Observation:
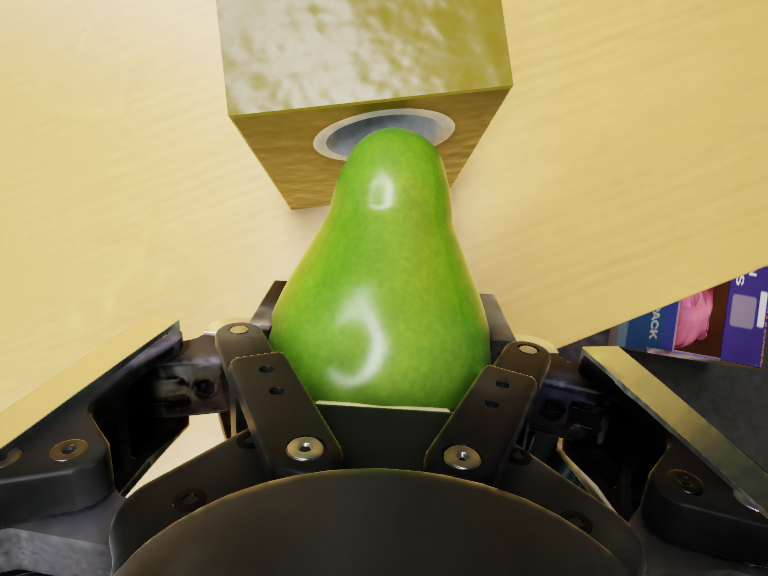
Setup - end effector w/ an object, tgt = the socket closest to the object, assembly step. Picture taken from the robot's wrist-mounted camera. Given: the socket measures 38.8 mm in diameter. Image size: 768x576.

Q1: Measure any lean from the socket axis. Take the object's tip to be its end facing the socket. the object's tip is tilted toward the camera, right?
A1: yes

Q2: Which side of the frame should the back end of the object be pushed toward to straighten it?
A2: Right

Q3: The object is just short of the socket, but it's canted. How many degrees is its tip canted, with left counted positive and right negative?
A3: -12°

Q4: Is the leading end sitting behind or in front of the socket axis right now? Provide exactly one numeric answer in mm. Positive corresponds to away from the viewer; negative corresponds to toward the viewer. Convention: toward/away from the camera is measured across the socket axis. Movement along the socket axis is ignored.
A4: -16

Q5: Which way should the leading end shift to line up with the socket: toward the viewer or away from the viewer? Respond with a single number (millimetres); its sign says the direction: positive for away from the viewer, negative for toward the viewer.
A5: 16

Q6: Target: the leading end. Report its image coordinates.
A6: (398, 131)

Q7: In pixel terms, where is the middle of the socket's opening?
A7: (384, 138)

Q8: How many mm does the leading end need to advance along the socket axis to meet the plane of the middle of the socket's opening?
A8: 4 mm

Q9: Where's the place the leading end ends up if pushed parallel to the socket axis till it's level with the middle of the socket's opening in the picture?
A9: (396, 118)
